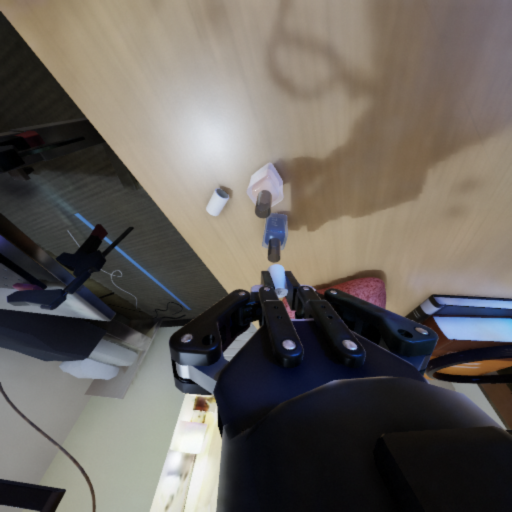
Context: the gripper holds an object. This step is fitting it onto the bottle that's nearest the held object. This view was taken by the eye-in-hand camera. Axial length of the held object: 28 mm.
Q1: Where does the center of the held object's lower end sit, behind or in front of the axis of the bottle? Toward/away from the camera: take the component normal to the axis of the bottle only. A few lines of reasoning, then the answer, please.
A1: Leading end at (275, 270), bottle at (274, 258)
Gap along the axis ≈ 8.4 mm
Pushed straight on, it lands at (275, 263)
Its miss has a component of 5.5 px away from the viewer
Scale that way ≈ 0.67 px/mm
Offset = 5.5 / 0.67 = 8.2 mm
So: behind
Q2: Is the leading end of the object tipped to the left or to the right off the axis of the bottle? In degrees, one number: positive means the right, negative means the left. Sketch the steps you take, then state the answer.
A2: Leading end at (275, 270)
20 mm back along its center line: (278, 286)
If it were straight, that would be at (275, 286)
The difference has a component of 3.0 px to the right
At about 1.09 px/mm, that's 3.0 / 1.09 = 2.8 mm
Its tail end leans asin(2.8 / 20) = 8° that way, so its leading end points to the left
So: -8
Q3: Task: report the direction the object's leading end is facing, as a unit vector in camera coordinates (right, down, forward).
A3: [-0.04, -0.70, 0.71]
